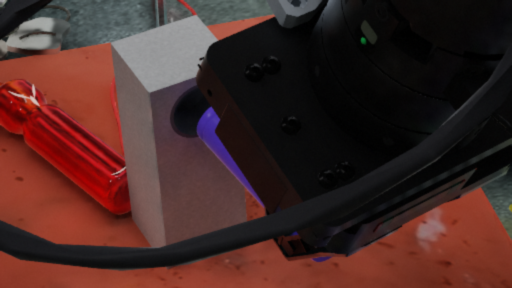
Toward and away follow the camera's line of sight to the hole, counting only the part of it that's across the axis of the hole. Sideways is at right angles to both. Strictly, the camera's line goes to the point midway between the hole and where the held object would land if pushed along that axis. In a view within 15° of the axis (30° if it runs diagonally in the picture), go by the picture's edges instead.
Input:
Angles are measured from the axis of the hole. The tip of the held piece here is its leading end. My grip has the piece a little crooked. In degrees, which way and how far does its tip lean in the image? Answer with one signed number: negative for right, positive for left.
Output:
3°

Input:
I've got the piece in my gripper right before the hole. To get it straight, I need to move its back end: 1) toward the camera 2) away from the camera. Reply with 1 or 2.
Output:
1

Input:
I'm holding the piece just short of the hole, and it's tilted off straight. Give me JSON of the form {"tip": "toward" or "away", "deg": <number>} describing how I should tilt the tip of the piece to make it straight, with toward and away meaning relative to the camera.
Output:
{"tip": "away", "deg": 14}

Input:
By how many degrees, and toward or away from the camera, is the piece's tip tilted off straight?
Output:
14 degrees, toward the camera.

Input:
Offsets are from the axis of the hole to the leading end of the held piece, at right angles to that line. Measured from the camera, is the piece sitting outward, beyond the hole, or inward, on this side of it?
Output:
Outward

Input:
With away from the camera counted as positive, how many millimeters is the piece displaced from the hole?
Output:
5 mm

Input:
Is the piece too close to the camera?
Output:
No.

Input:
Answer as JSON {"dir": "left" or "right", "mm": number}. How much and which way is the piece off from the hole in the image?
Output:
{"dir": "right", "mm": 3}

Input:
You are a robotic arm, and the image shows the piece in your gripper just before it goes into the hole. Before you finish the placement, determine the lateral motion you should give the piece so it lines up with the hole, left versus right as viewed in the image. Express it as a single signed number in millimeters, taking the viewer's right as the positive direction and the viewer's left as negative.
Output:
-3 mm

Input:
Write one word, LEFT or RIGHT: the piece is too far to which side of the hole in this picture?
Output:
RIGHT
